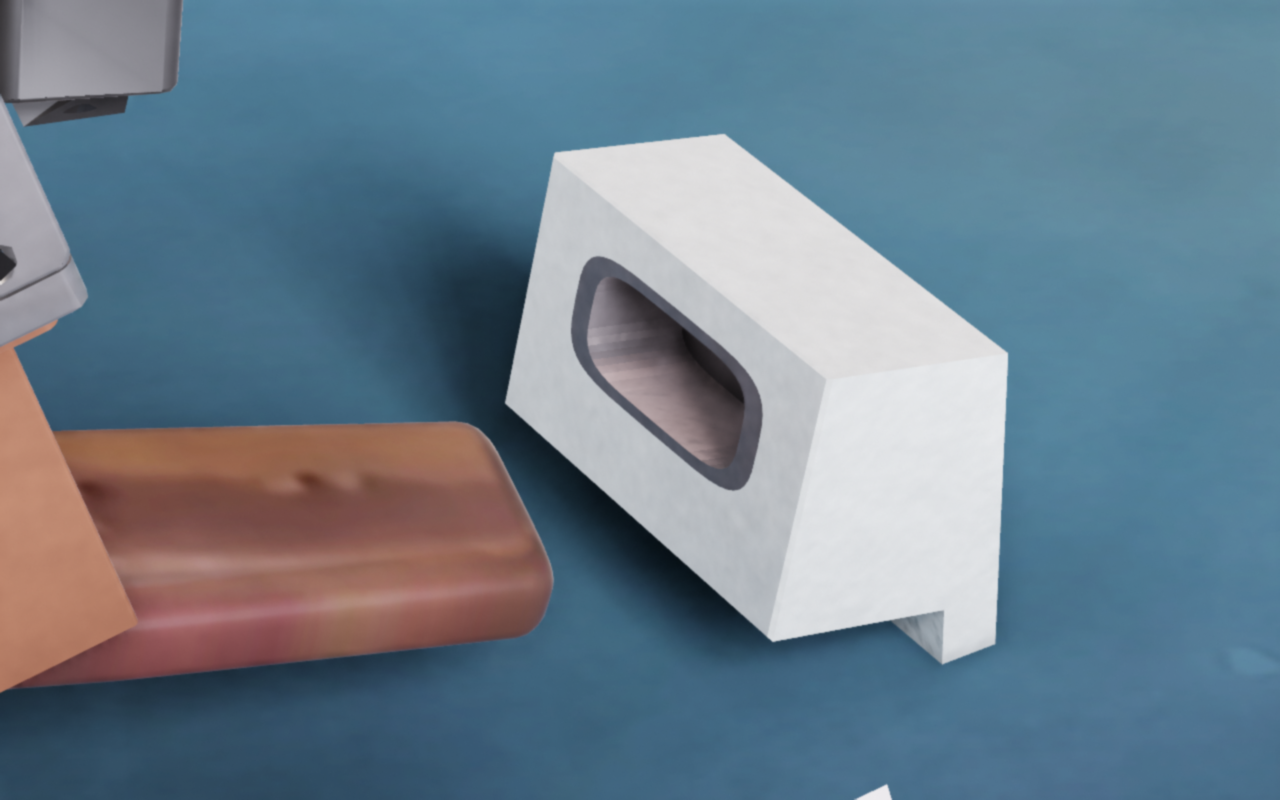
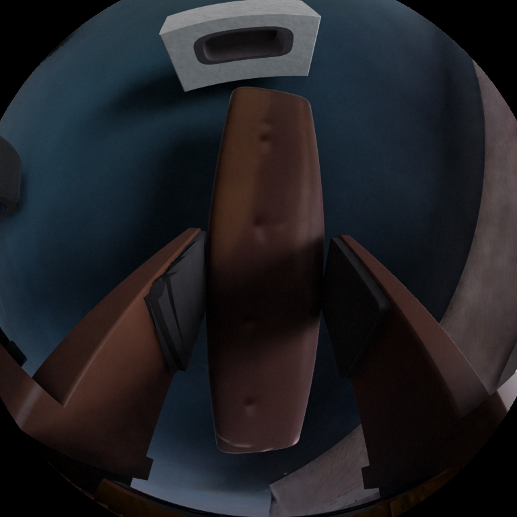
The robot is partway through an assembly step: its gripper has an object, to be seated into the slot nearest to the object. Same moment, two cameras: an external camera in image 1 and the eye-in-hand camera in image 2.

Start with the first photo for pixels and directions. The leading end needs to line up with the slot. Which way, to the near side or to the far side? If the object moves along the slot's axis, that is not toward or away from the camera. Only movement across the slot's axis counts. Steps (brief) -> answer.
The first photo: leading end at (518, 527), slot at (664, 371)
The second photo: leading end at (270, 96), slot at (244, 44)
Let g be the gap along the axis, d the offset away from the first photo's camera, and s the offset downward in the first photo
s ≈ 18.4 mm
In the first photo it looks 23.1 mm out along the axis: 0.82 g + 0.57 d - 0.01 s = 23.1
In the second photo it looks 4.7 mm across the axis (right is positive): -0.91 d + 0.41 s = 4.7
Solving: g = 26.2 mm, d = 3.1 mm
Final answer: near side
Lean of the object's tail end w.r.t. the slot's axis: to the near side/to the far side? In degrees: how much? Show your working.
If it were straight, the object would be seen about 57° from end-on
It's seen about 68° from end-on
Its tail end leans 68 - 57 = 11° to the far side, so its leading end points to the near side
Final answer: far side, 11°
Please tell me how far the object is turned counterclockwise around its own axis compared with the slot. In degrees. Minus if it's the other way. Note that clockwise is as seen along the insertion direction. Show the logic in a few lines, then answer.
Across its leading end, its midline runs from (508, 559) to (527, 494)
Matched to the slot, that would run from (511, 564) to (524, 488)
So it's rolled about 11° clockwise
Final answer: -11
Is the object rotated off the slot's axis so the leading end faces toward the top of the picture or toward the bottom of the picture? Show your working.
Leading end at (518, 527)
50 mm back along its center line: (174, 547)
If it were straight, that would be at (205, 577)
The difference has a component of 33.2 px toward the top of the picture
At about 7.49 px/mm, that's 33.2 / 7.49 = 4.4 mm
Its tail end leans asin(4.4 / 50) = 5° that way, so its leading end points toward the bottom of the picture
Final answer: down
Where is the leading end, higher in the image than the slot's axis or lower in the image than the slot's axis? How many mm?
lower, 18.4 mm
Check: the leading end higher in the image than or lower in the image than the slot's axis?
lower
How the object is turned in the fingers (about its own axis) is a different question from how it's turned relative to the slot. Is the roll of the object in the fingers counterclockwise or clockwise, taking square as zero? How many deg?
clockwise, 12°
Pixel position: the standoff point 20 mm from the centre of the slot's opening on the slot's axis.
(547, 388)
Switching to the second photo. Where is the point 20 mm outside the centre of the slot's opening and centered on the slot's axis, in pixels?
(250, 63)
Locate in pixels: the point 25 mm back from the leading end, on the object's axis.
(269, 137)
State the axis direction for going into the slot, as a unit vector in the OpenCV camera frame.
[-0.16, -0.99, 0.04]
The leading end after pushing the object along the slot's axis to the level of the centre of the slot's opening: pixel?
(261, 68)
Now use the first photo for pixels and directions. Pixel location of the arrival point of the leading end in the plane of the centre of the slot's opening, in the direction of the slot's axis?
(671, 502)
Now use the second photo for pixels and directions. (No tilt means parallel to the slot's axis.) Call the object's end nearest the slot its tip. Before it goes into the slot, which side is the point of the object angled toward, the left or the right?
It's angled toward the right.
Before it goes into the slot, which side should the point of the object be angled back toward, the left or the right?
It should be angled back toward the left.
